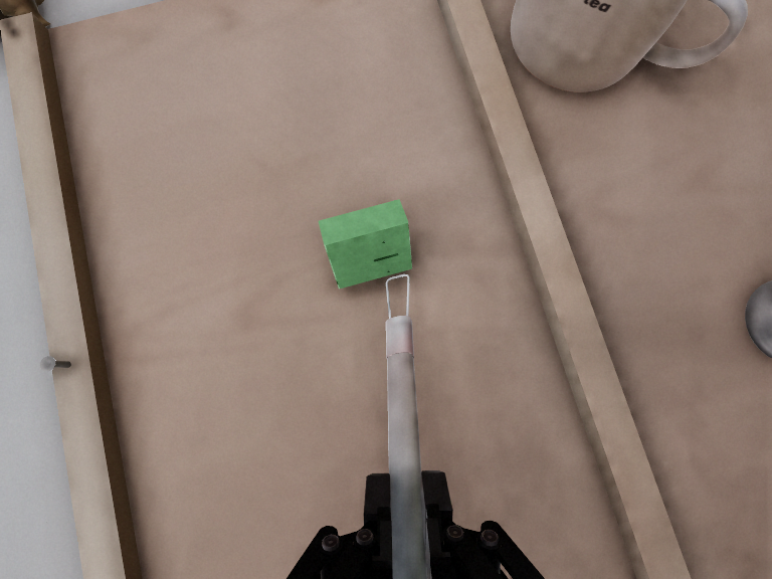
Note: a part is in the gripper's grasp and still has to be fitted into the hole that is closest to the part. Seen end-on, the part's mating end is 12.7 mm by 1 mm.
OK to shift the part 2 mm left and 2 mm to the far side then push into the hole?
No. Swing the part's tail end 12 degrees right and 9 degrees to the far side, pivoting on its leading end. Turn it 14 degrees clockwise, as seen from its tail end. Then make that move, and push it straight in.
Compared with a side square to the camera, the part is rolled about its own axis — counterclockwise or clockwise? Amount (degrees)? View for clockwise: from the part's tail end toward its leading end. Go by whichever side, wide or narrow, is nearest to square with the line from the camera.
counterclockwise, 18 degrees
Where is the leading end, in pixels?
(397, 276)
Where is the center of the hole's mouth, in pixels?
(386, 257)
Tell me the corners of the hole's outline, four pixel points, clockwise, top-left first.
(373, 259), (398, 252), (399, 255), (373, 262)
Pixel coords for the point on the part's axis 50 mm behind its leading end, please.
(401, 361)
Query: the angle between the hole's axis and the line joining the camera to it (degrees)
54 degrees
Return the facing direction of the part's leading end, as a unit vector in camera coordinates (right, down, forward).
[-0.02, -0.77, 0.64]
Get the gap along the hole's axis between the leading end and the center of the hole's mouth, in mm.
14 mm
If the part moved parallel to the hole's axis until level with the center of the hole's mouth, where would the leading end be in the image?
(389, 254)
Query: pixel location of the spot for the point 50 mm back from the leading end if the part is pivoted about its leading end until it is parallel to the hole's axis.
(427, 364)
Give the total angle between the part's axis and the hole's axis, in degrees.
15 degrees
